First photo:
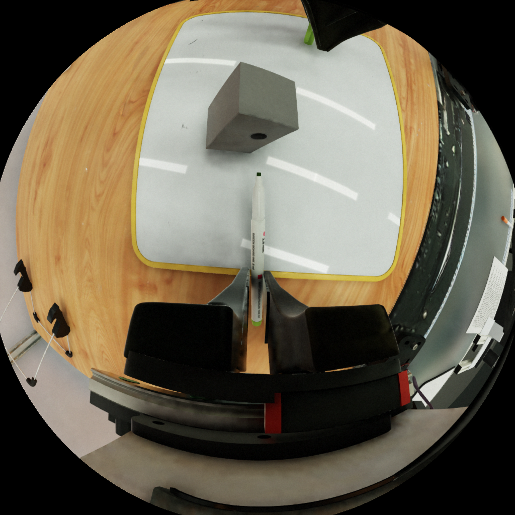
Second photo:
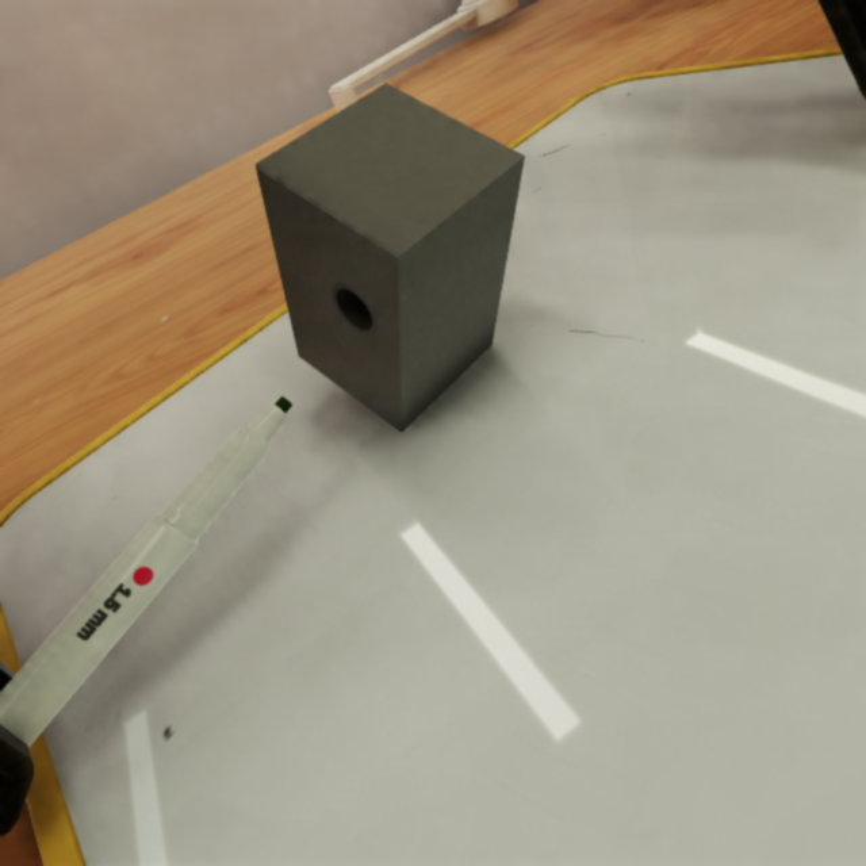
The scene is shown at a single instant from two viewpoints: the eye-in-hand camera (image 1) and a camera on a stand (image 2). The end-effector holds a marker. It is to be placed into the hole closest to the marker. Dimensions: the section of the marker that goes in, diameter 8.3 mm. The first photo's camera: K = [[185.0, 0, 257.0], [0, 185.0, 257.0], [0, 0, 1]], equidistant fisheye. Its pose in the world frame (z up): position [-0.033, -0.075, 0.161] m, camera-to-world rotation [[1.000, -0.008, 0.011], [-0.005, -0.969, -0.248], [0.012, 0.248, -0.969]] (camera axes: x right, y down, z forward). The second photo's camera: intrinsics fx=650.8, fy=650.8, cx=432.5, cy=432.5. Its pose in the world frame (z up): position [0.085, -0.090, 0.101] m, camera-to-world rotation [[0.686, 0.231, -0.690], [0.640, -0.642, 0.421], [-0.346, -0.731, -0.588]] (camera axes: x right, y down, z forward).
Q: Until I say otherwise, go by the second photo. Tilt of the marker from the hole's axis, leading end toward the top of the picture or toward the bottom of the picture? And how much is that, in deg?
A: 9 degrees up
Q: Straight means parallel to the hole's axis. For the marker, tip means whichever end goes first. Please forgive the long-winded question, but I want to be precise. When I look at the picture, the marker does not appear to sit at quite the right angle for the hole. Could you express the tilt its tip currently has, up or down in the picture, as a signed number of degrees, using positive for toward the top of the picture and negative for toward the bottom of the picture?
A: +9°
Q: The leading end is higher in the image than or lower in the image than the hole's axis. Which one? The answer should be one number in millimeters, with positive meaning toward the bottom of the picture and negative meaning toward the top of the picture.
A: 5.6
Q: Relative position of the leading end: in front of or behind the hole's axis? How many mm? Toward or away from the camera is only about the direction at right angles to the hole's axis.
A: 2.9 mm behind
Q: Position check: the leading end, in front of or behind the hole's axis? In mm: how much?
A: 2.9 mm behind
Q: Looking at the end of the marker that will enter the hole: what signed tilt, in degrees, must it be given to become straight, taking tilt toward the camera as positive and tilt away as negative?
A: -6°
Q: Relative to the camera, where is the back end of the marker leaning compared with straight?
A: Away from the camera
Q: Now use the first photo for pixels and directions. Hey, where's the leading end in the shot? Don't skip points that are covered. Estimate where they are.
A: [258, 172]
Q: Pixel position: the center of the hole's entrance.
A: [258, 136]
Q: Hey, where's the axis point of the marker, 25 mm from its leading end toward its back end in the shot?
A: [258, 208]
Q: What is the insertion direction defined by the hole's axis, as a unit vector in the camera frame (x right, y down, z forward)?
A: [0.00, -0.97, -0.25]
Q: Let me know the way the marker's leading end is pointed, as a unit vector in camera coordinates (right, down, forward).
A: [0.01, -0.91, -0.43]
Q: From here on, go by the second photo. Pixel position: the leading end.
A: [286, 400]
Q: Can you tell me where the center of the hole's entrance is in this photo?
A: [354, 309]
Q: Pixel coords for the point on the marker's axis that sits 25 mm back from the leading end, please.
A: [205, 496]
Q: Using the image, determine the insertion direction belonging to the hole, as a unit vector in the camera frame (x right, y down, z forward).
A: [0.64, -0.64, 0.42]
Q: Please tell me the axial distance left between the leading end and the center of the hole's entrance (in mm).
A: 24.0
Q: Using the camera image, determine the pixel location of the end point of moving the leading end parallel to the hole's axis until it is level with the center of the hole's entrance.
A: [366, 333]
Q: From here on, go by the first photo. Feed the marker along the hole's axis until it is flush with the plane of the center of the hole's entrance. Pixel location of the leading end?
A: [258, 139]
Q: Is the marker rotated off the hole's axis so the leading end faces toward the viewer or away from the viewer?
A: toward
